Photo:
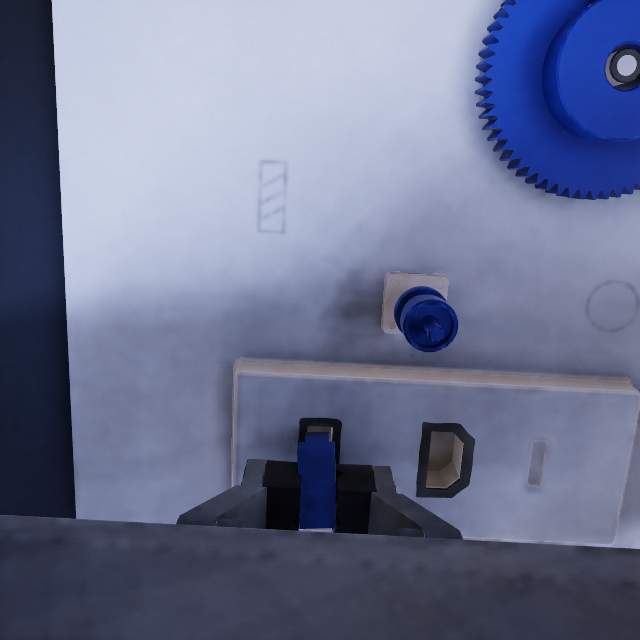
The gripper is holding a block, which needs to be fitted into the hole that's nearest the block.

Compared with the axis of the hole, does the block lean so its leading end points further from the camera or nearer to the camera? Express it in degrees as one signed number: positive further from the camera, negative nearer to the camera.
-1
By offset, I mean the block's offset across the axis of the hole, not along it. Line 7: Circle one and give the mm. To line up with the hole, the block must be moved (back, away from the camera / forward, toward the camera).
Back, away from the camera, 1 mm
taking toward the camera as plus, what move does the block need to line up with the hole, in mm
-1 mm
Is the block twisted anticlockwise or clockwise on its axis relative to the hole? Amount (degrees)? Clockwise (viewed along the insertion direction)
5 degrees anticlockwise
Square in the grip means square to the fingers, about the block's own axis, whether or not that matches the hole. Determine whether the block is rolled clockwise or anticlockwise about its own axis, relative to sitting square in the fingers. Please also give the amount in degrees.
5 degrees anticlockwise
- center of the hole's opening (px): [318, 457]
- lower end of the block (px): [317, 461]
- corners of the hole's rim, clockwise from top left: [307, 425], [333, 426], [329, 487], [304, 486]
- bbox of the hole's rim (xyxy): [304, 425, 333, 487]
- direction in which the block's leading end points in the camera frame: [0.00, -0.25, 0.97]
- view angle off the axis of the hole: 26 degrees
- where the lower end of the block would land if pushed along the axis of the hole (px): [318, 454]
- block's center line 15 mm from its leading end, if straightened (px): [317, 488]
